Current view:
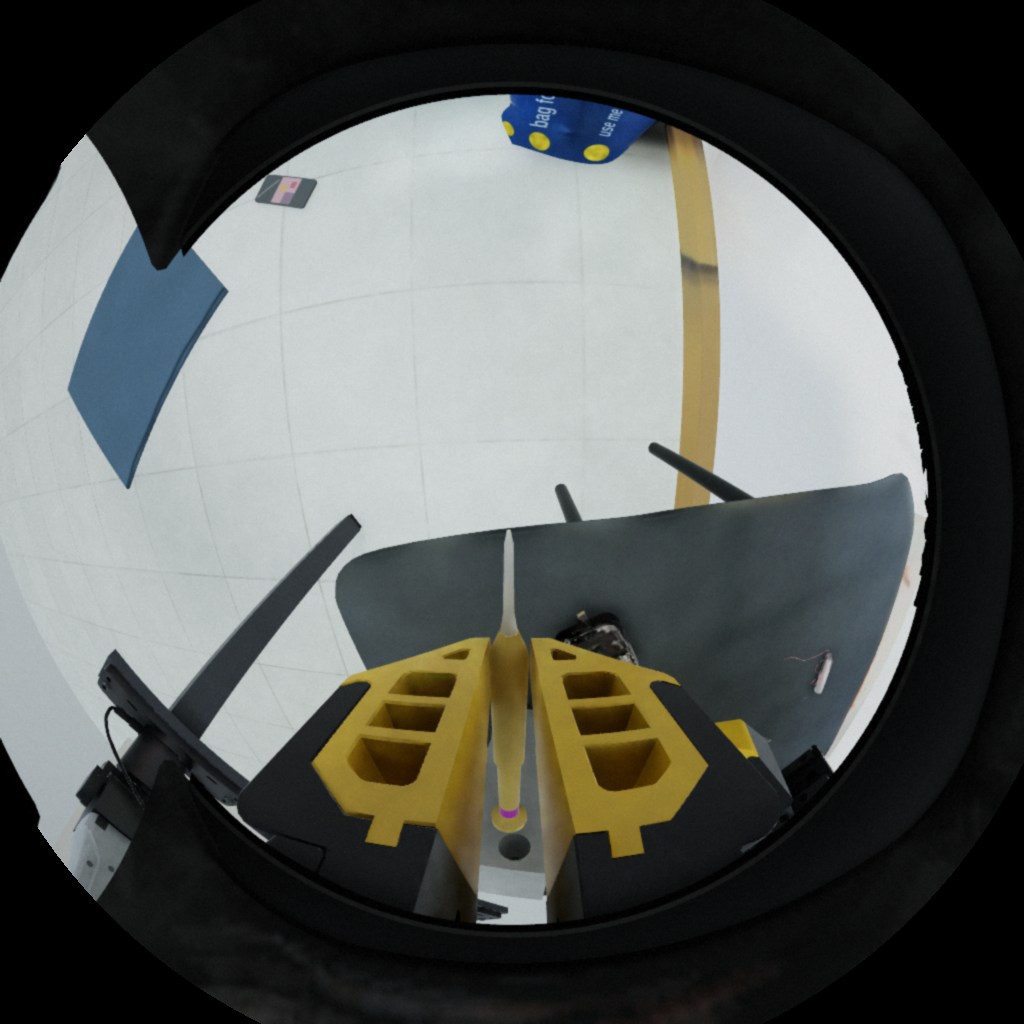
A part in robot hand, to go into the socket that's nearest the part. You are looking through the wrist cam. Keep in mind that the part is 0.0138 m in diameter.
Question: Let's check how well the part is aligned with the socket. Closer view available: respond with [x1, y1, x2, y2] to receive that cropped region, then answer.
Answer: [440, 730, 580, 870]
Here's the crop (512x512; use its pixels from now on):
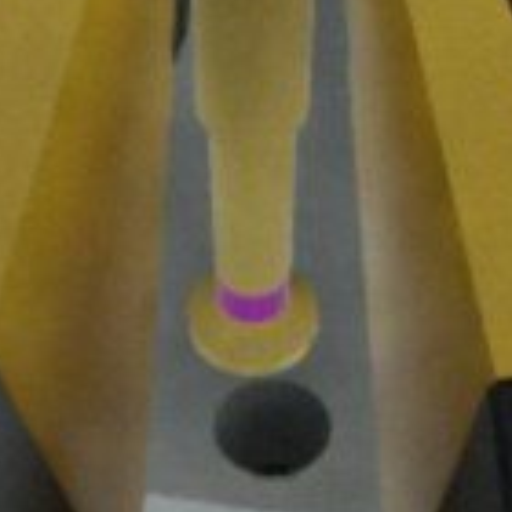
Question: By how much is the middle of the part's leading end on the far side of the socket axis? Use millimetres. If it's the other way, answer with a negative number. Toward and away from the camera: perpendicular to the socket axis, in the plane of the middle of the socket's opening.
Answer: 0.2
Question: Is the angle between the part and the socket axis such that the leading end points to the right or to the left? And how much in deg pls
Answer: Left, 1°
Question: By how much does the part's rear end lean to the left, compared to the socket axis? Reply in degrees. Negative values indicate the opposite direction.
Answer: -1
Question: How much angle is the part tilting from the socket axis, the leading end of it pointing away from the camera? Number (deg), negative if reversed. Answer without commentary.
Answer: 1
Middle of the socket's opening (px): [272, 427]
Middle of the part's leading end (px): [253, 325]
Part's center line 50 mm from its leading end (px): [252, 97]
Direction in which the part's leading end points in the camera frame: [0.00, 0.93, 0.36]
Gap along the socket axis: 33.8 mm
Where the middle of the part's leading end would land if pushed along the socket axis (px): [257, 426]
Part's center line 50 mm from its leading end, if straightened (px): [245, 89]
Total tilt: 1°
